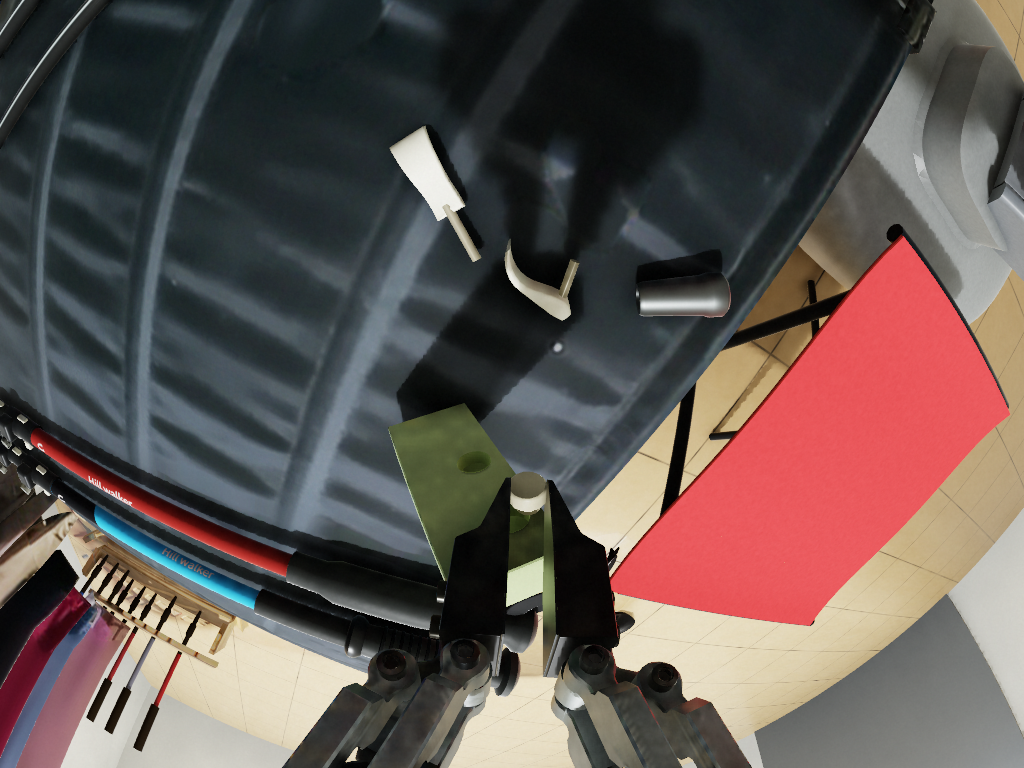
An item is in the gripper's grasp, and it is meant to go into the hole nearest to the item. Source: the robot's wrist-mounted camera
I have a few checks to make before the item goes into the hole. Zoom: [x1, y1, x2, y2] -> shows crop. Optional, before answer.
[490, 440, 620, 570]
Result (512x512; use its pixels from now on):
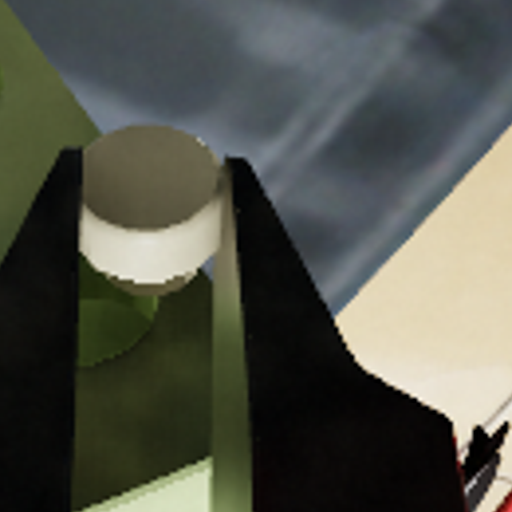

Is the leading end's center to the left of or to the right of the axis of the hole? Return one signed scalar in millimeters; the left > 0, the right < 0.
-6.5

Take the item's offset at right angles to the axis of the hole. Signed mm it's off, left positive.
-6.5 mm

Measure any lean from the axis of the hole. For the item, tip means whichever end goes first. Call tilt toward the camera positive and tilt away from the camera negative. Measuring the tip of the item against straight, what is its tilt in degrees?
-9°

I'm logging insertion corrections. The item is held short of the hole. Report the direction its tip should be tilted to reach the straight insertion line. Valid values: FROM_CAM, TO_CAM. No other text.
TO_CAM

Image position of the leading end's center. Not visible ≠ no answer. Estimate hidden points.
(150, 256)

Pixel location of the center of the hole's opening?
(75, 306)

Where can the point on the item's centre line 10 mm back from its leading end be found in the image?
(146, 176)

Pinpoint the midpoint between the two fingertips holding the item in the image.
(148, 154)

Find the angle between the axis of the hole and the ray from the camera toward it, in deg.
45

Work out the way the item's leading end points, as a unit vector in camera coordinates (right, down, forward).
[0.06, 0.80, 0.60]

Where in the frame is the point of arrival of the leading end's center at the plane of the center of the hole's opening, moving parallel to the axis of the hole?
(156, 305)

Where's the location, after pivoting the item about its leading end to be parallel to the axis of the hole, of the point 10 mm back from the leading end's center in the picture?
(138, 163)

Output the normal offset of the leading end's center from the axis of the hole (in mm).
6.7
